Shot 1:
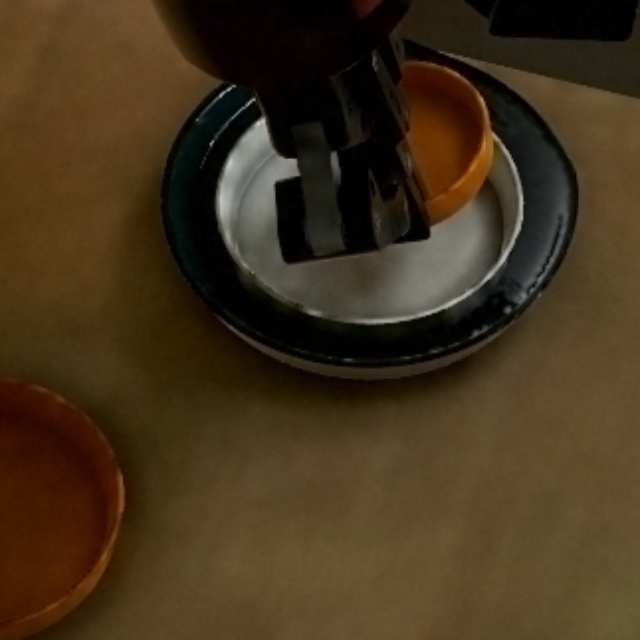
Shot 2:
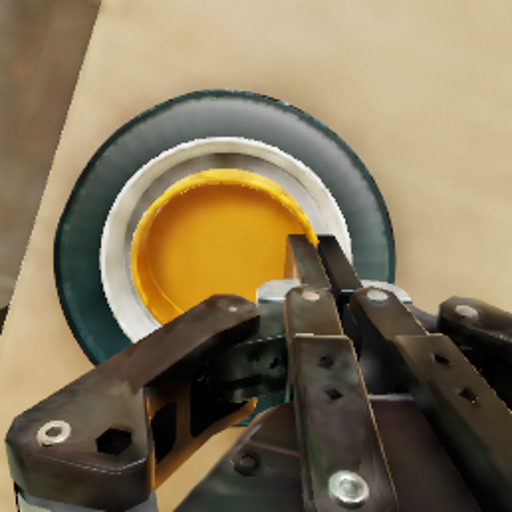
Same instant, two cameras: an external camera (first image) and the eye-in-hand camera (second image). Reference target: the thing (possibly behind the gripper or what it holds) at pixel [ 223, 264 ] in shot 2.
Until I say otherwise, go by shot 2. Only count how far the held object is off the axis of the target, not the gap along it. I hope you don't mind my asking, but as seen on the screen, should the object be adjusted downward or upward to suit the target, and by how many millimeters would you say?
Downward, 9 mm

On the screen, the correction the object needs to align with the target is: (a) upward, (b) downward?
(b) downward

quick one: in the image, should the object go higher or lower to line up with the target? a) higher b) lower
b

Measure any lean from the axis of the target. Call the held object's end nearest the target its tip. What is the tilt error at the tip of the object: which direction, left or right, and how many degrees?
Right, 2°

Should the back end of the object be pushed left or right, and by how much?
Right, 2°

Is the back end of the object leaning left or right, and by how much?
Left, 2°

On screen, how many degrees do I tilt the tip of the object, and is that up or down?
12°, down

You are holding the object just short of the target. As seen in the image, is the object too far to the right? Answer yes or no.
Yes

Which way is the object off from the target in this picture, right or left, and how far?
Right, 2 mm
